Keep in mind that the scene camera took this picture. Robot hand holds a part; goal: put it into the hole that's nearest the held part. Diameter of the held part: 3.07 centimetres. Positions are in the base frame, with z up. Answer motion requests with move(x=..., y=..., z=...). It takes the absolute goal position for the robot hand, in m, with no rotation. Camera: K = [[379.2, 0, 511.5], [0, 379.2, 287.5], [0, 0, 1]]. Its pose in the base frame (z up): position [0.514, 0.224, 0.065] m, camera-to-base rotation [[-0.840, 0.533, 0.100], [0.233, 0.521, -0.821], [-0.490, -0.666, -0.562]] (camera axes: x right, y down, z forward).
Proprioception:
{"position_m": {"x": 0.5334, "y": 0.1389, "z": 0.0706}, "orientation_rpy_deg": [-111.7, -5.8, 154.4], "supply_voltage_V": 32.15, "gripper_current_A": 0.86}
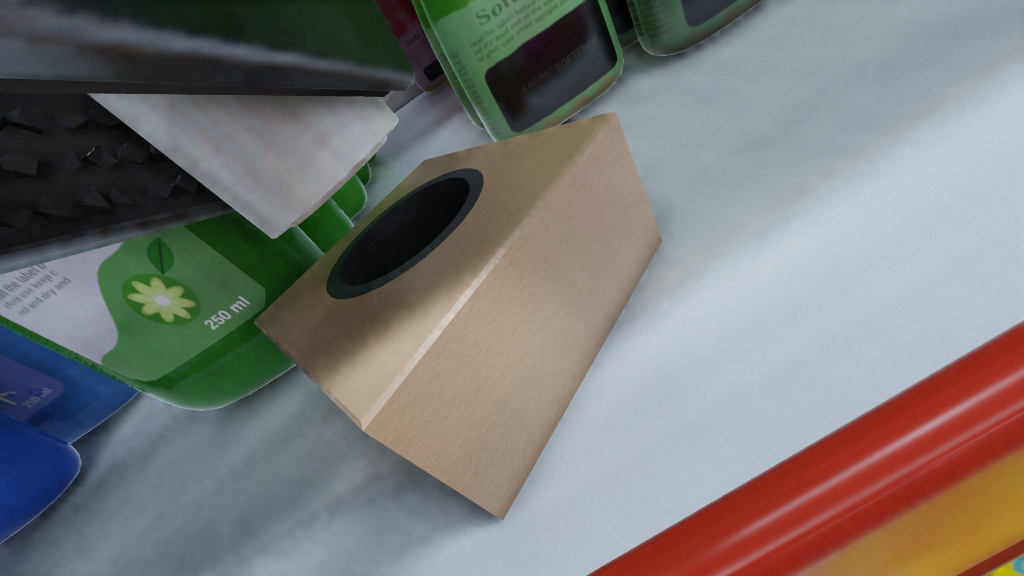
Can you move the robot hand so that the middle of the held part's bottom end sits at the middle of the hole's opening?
move(x=0.5305, y=0.1380, z=0.0569)
